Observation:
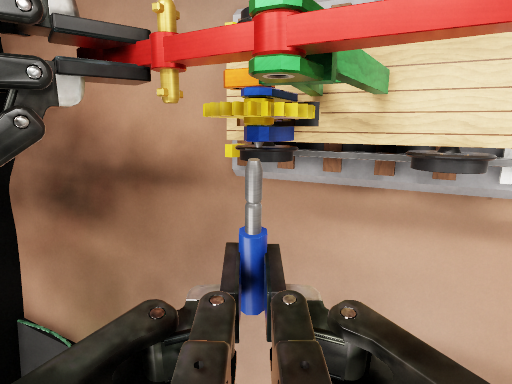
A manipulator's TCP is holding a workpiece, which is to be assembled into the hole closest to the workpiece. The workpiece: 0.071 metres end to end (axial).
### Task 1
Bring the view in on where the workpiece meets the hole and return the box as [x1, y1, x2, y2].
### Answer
[130, 40, 350, 260]
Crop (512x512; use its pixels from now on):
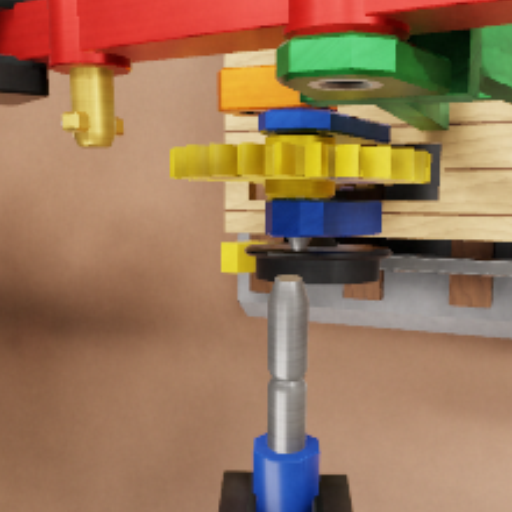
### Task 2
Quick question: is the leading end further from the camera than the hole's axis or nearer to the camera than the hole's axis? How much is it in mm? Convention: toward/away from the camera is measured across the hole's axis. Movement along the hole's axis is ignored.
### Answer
Can't tell exactly from this view: somewhere between 9 mm nearer and 1 mm further. I'd look again from closer, or from another side.
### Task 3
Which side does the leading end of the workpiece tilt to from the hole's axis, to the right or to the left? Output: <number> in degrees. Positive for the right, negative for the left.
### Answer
0.7
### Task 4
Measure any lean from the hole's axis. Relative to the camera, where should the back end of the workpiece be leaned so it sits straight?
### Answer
Toward the camera
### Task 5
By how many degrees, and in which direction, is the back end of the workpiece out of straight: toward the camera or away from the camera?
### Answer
10.9°, away from the camera
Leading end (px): x=288, y=278
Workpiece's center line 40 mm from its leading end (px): x=285, y=485
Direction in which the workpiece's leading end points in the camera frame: [0.02, -0.93, -0.37]
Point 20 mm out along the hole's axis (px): x=342, y=211
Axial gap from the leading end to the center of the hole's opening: 31 mm
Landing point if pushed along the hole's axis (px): x=290, y=83
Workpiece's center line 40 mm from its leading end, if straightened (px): x=286, y=504
